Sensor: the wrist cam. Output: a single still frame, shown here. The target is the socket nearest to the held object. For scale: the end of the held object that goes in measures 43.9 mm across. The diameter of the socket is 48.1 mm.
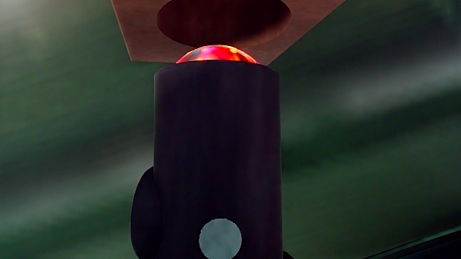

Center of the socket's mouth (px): (224, 25)
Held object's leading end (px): (217, 48)
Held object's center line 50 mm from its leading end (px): (218, 188)
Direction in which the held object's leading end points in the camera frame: [-0.01, -1.00, 0.05]
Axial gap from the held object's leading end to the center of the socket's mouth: 8.8 mm
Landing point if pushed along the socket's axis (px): (216, 25)
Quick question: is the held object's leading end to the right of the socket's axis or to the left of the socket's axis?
Left
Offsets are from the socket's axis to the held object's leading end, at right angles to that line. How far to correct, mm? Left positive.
-2.7 mm
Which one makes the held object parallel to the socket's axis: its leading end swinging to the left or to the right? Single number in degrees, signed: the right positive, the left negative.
-1.5
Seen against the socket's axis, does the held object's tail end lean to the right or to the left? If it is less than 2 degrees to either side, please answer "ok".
ok
